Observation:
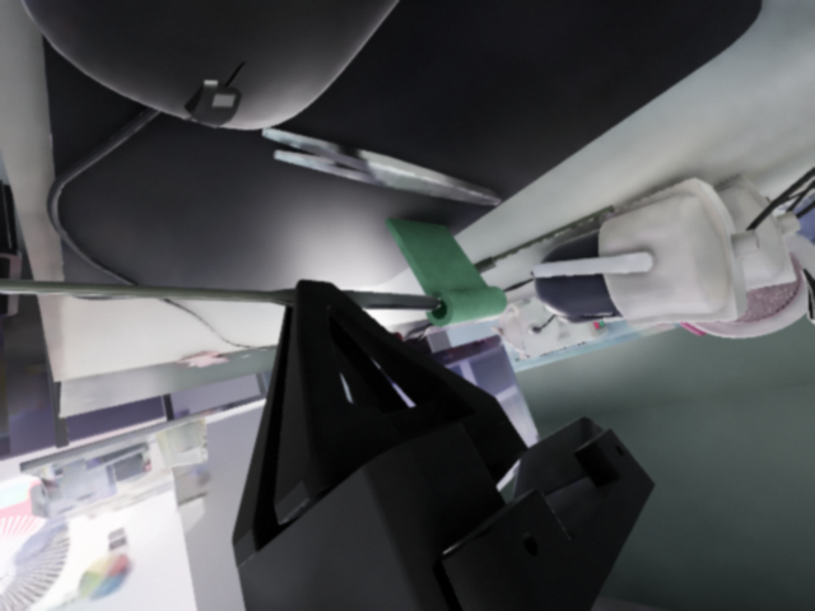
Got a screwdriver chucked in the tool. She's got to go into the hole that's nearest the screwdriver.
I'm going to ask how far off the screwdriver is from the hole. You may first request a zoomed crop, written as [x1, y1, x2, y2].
[370, 250, 500, 380]
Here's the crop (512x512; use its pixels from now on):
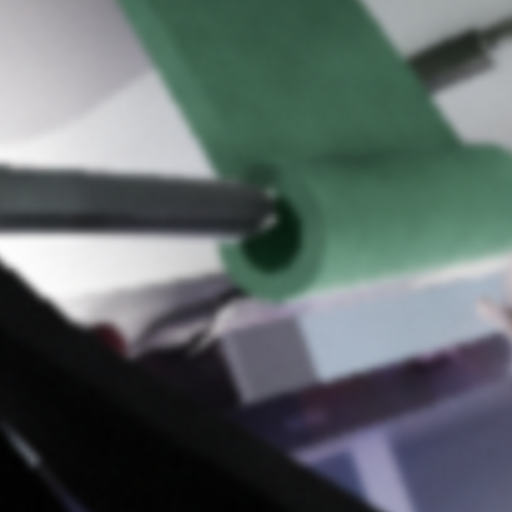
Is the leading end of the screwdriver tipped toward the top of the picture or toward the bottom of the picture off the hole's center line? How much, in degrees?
6° down
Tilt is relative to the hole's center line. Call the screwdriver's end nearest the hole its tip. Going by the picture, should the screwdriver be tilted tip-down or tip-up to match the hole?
tip-up
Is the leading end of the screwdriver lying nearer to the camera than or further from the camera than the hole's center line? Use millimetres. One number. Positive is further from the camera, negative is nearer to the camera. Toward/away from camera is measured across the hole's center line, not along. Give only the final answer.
-0.5
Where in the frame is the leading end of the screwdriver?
(259, 211)
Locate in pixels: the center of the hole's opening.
(268, 232)
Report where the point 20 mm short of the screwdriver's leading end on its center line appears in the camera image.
(161, 207)
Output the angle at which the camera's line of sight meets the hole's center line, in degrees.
39
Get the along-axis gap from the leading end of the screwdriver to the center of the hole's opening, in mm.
1.9
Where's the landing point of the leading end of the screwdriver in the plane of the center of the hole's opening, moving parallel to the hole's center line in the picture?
(268, 210)
